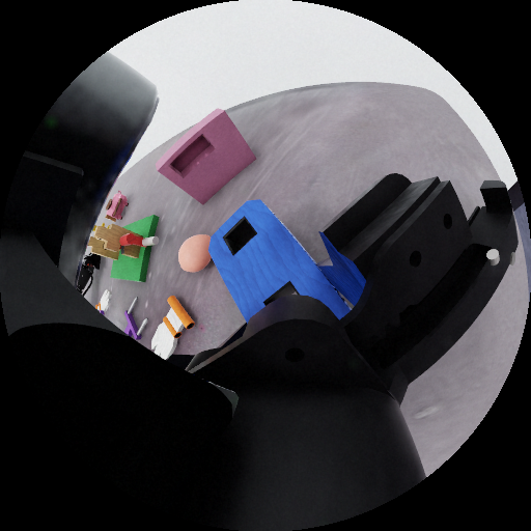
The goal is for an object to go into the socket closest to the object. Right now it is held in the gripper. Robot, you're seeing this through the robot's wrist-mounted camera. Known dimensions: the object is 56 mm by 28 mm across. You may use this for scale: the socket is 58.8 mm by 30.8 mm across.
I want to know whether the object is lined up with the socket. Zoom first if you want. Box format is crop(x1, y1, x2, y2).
crop(70, 90, 330, 350)
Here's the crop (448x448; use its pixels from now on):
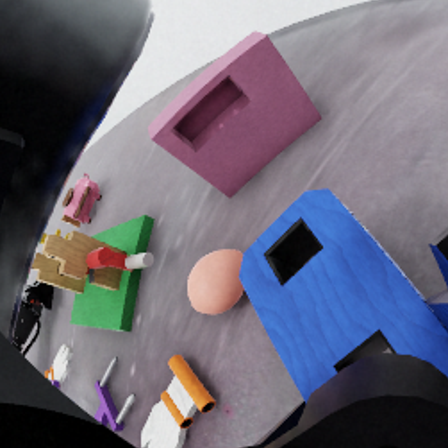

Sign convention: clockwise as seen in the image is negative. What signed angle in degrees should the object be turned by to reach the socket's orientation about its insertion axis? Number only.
-5

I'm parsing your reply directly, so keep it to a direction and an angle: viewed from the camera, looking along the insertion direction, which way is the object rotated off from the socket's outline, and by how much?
counterclockwise 5°

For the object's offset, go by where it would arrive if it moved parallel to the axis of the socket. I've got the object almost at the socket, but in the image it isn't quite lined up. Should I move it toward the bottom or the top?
top

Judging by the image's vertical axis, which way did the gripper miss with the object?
Down

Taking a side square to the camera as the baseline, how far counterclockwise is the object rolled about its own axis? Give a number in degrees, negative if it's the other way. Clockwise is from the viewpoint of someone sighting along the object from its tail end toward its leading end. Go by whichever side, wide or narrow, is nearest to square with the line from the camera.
15

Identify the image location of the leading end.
[290, 233]

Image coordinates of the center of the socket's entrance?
[211, 114]

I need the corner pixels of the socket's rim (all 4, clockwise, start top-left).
[169, 131], [229, 74], [251, 101], [196, 152]

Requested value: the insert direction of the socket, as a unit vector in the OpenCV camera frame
[-0.53, -0.75, 0.40]

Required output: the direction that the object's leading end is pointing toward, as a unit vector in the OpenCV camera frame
[-0.52, -0.75, 0.40]

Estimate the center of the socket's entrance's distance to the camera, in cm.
25.6 cm

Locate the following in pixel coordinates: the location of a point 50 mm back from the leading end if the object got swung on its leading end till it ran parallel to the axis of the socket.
[347, 313]

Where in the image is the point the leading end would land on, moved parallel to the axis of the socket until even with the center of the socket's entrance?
[212, 125]
